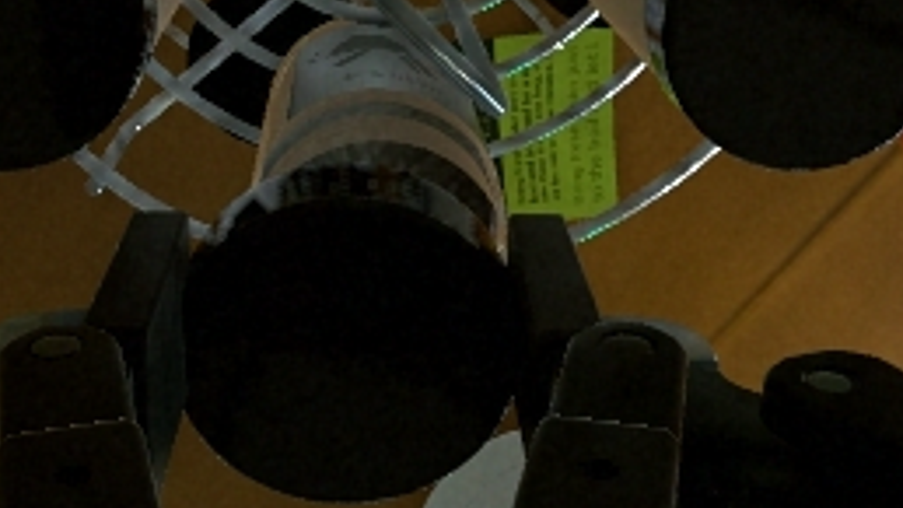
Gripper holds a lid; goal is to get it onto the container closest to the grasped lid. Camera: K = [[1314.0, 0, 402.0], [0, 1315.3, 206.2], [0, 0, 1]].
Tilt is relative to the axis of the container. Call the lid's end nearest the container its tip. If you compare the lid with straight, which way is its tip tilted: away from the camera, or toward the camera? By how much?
Toward the camera, 4 degrees
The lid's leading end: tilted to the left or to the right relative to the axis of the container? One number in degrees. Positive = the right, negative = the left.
1
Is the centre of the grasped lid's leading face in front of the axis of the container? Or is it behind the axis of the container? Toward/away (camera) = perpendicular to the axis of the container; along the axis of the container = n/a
In front
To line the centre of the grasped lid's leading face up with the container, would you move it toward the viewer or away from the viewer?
Away
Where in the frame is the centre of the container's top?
[376, 231]
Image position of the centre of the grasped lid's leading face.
[347, 315]
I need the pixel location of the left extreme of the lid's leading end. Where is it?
[181, 320]
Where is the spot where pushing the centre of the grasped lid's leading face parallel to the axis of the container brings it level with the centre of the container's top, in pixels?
[346, 214]
